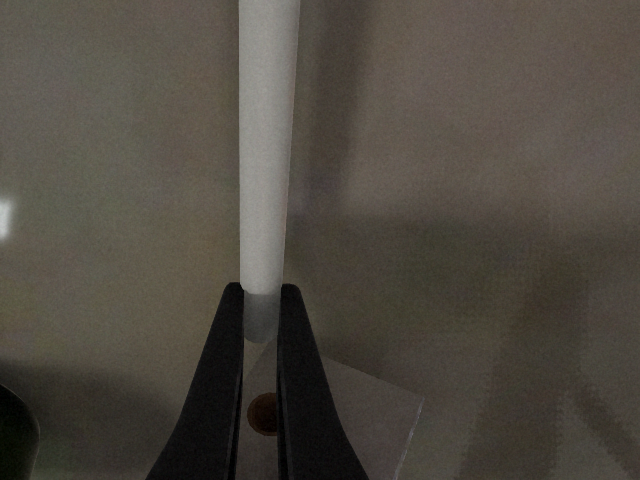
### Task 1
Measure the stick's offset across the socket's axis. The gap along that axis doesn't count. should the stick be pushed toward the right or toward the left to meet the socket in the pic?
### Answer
toward the right

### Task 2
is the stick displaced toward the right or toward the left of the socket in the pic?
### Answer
toward the left
